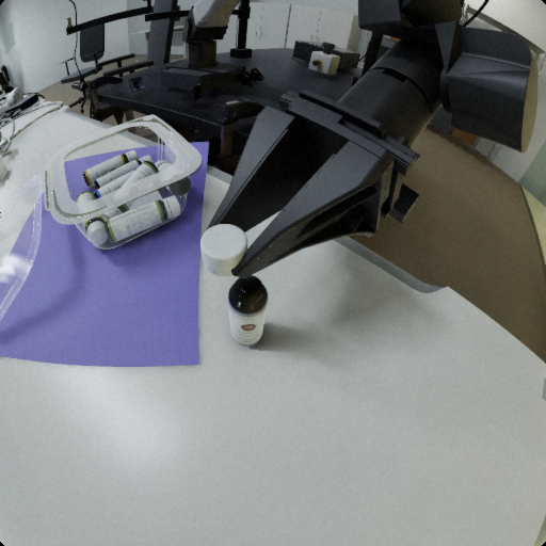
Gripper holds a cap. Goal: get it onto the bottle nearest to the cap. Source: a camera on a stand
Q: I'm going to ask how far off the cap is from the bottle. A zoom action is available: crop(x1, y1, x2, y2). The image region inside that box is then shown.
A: crop(140, 230, 280, 370)
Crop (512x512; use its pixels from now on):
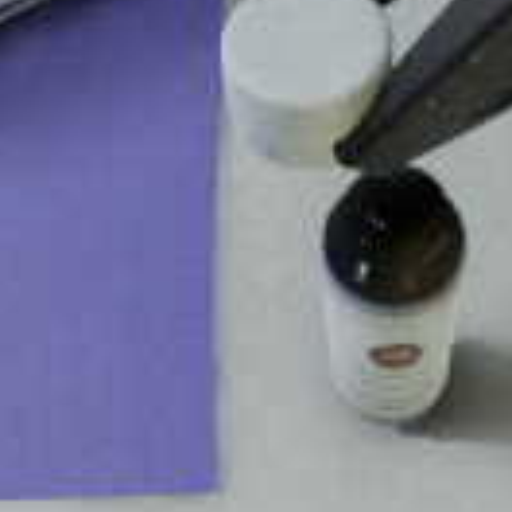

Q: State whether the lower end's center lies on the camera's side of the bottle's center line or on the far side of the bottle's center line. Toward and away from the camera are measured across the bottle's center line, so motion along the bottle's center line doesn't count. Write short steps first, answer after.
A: Lower end at (309, 103), bottle at (396, 207)
Gap along the axis ≈ 23.8 mm
Pushed straight on, it lands at (317, 199)
Its miss has a component of 9.3 px away from the camera
Scale that way ≈ 5.65 px/mm
Offset = 9.3 / 5.65 = 1.6 mm
Answer: far side
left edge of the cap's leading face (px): (230, 104)
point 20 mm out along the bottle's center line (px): (399, 129)
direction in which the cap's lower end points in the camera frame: [-0.11, 0.56, 0.82]
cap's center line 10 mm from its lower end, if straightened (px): (306, 54)
